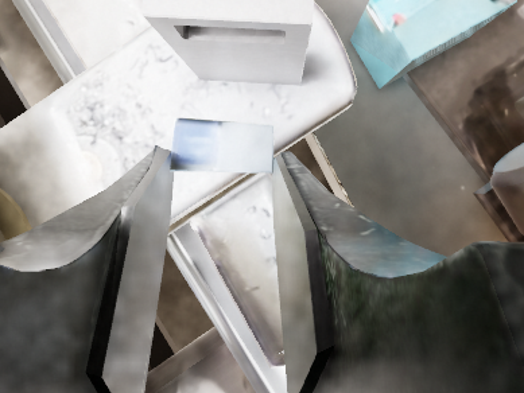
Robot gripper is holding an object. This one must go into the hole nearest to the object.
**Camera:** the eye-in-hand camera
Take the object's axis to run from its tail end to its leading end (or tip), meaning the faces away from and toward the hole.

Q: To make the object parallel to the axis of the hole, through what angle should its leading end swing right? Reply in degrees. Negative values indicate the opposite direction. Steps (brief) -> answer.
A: Leading end at (224, 122)
10 mm back along its center line: (222, 155)
If it were straight, that would be at (222, 155)
The difference has a component of 0.2 px left
At about 3.39 px/mm, that's 0.2 / 3.39 = 0.1 mm
Its tail end leans asin(0.1 / 10) = 1° that way, so its leading end points right
=> -1

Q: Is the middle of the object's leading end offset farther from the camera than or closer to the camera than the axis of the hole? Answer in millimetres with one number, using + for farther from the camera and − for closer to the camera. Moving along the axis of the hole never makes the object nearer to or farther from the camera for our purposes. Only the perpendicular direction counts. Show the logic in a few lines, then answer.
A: Leading end at (224, 122), hole at (231, 35)
Gap along the axis ≈ 23.6 mm
Pushed straight in, it lands at (230, 44)
Its miss has a component of 9.8 px farther from the camera
Scale that way ≈ 0.87 px/mm
Offset = 9.8 / 0.87 = 11.3 mm
=> 11.3

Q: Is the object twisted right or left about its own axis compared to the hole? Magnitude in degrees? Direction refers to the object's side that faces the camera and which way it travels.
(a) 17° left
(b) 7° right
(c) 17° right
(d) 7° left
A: b

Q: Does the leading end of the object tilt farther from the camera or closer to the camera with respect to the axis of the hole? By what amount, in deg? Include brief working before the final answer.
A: If it were straight, the object would be seen about 85° from end-on
It's seen about 86° from end-on
Its tail end leans 86 - 85 = 1° farther from the camera, so its leading end points closer to the camera
=> Closer, 1°

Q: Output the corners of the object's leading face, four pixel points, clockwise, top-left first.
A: (174, 116), (275, 124), (270, 127), (178, 119)

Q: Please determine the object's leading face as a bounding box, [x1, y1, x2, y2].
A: [174, 116, 275, 127]

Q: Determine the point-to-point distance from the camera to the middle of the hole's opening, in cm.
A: 14.3 cm

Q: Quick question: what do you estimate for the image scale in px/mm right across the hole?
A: 3.6

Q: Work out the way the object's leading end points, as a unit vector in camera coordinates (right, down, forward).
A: [0.07, -0.99, 0.09]

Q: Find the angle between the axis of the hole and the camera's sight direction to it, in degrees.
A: 75°

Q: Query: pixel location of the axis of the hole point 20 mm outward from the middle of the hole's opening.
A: (226, 105)

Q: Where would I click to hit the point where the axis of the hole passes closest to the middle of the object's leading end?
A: (225, 118)
